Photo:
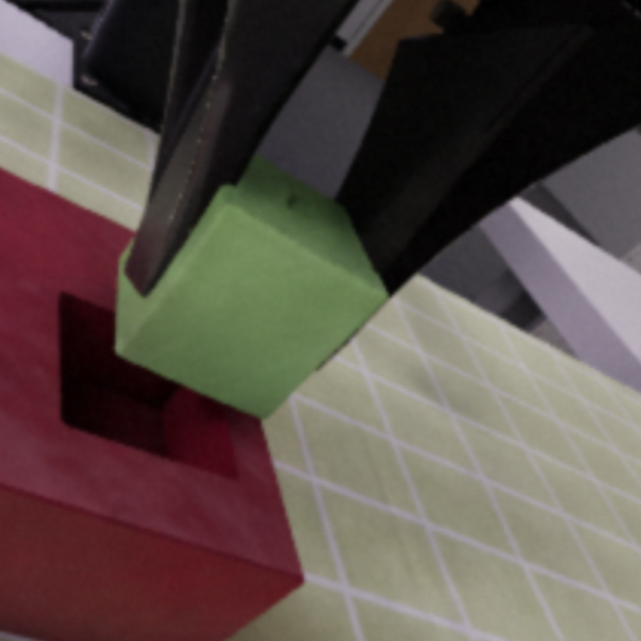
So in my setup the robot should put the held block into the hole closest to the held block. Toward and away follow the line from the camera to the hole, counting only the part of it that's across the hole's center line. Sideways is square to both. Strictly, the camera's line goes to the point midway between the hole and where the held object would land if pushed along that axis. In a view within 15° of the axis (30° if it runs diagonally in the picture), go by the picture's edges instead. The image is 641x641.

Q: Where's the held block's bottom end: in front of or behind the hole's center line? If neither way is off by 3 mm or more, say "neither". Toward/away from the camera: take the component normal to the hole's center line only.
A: Behind
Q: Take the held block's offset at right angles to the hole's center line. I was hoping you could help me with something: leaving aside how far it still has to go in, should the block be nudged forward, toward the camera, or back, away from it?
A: forward
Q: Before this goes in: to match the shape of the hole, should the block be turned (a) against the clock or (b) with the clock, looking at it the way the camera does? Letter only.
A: a
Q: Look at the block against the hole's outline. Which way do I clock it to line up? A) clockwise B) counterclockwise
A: B
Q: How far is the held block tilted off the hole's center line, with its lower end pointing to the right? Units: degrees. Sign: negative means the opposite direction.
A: +0.1
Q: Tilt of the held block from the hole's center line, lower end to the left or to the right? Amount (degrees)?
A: Right, 0.1 degrees
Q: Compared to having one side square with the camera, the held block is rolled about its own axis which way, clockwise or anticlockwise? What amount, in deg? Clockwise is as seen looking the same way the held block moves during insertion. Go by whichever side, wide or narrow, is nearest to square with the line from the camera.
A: Anticlockwise, 25.0 degrees
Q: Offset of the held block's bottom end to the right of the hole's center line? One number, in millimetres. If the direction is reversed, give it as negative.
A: +0.7
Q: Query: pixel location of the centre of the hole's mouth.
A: [146, 383]
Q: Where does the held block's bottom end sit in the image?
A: [189, 336]
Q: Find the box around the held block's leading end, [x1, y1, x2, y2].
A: [114, 255, 268, 426]
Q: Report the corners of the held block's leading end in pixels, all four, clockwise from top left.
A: [118, 255], [249, 322], [268, 426], [114, 353]
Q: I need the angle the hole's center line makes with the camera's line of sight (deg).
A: 56.7 degrees
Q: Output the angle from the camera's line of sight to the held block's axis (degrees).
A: 61.6 degrees
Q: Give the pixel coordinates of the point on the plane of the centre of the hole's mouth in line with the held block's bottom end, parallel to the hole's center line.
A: [176, 351]
